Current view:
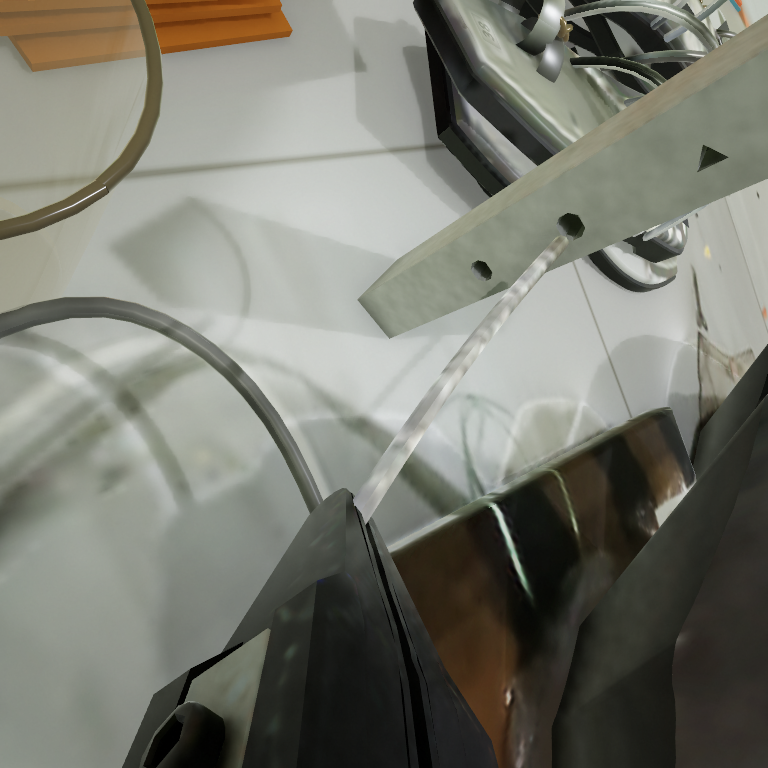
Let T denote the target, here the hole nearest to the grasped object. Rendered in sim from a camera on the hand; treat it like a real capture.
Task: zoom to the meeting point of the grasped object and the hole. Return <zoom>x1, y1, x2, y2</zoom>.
<zoom>480, 140, 650, 310</zoom>
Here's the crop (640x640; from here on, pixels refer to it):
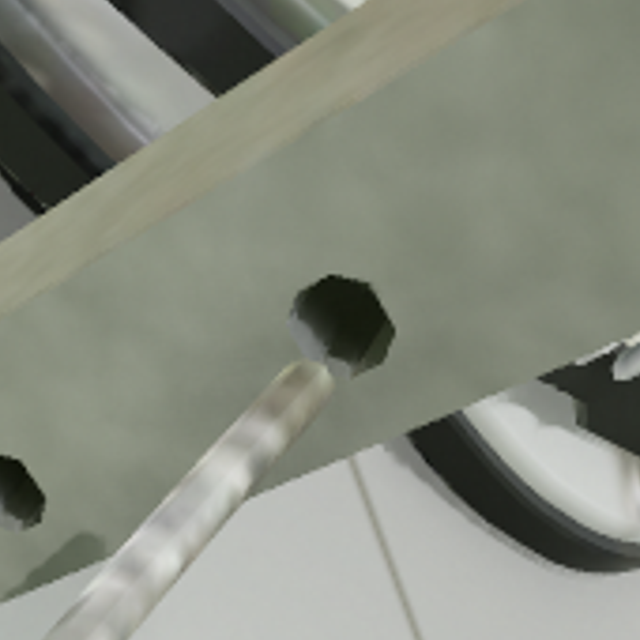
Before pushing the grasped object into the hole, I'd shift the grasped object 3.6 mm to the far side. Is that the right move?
Yes. It's already straight, so go ahead.
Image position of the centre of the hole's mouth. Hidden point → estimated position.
(340, 327)
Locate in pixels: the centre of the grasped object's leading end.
(307, 383)
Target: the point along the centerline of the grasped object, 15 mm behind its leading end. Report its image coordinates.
(221, 505)
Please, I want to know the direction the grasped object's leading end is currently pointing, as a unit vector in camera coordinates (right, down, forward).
[0.56, -0.67, 0.49]
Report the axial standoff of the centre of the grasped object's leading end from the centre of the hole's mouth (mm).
13.2 mm
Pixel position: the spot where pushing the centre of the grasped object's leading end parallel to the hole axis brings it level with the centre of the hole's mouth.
(370, 289)
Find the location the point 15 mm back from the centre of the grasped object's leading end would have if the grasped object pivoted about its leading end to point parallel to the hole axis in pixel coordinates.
(226, 505)
